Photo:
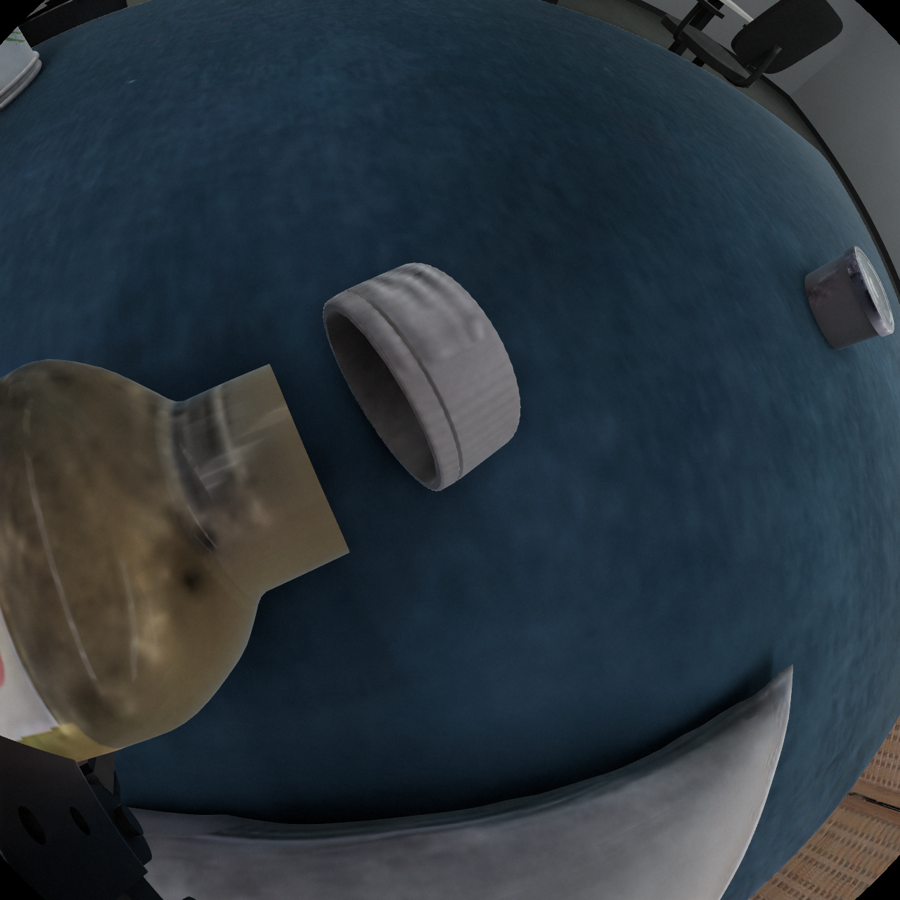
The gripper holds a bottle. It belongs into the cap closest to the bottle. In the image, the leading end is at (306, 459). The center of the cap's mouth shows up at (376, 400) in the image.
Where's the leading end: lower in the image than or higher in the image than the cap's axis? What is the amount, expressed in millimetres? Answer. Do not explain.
lower, 2.3 mm
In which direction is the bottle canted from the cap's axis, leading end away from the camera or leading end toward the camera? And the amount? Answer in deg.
away, 2°
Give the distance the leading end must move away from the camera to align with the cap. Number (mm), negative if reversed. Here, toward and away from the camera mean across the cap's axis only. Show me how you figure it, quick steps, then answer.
Leading end at (306, 459), cap at (376, 400)
Gap along the axis ≈ 16.6 mm
Pushed straight in, it lands at (385, 409)
Its miss has a component of 3.1 px toward the camera
Scale that way ≈ 1.16 px/mm
Offset = 3.1 / 1.16 = 2.7 mm
Answer: +2.7
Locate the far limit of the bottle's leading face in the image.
(304, 458)
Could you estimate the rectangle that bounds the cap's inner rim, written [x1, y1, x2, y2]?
[326, 310, 436, 483]
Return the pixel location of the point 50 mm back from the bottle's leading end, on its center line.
(76, 568)
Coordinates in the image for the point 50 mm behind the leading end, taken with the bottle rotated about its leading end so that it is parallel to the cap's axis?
(101, 604)
